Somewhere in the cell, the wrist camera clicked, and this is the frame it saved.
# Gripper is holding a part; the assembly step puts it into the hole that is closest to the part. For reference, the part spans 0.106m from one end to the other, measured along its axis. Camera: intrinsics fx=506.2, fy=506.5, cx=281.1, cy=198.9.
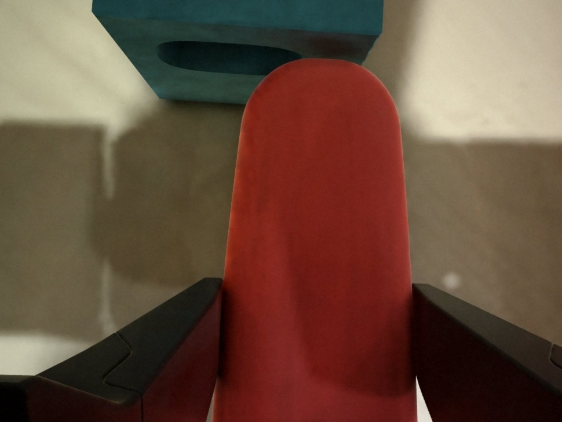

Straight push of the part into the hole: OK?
Not yet. Tilt the part's rear end 3° away from the viewer, pivoting on its leading end. Move the part 20.9 mm to the left and 10.5 mm away from the viewer. Then slide it straight in.
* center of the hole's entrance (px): [231, 59]
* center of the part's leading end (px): [321, 65]
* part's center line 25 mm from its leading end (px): [318, 175]
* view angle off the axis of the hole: 71°
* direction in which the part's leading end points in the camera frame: [0.03, -0.99, 0.12]
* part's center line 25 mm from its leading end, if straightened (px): [315, 176]
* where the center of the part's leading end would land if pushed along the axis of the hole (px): [322, 50]
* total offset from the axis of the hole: 23.4 mm
